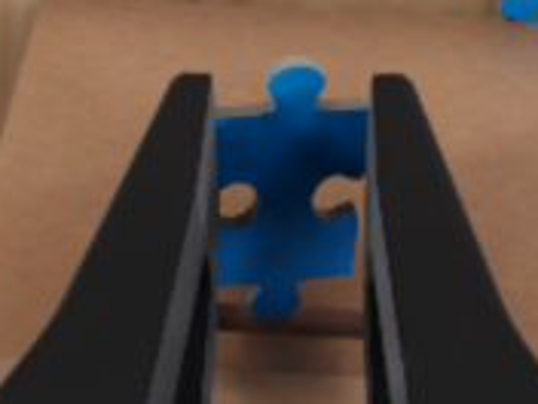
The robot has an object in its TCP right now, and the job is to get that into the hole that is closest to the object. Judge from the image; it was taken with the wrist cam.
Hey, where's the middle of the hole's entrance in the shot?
(298, 321)
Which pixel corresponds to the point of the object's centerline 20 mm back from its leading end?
(287, 153)
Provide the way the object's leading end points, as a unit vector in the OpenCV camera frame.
[-0.06, 0.74, 0.67]
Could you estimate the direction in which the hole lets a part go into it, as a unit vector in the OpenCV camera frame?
[-0.04, 0.72, 0.69]
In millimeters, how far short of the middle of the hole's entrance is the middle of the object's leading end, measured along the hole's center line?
1 mm
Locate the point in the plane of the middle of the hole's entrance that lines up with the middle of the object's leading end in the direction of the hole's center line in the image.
(272, 320)
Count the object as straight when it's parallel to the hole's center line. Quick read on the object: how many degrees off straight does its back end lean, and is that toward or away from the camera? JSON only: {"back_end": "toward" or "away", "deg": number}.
{"back_end": "away", "deg": 2}
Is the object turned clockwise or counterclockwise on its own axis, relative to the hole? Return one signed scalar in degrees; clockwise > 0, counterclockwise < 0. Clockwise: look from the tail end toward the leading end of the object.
-13
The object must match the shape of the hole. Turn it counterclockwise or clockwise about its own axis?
clockwise
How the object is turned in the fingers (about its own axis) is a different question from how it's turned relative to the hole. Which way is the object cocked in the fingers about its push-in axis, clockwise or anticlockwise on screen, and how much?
anticlockwise, 14°
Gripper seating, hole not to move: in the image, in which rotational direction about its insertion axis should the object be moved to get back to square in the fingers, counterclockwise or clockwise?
Clockwise
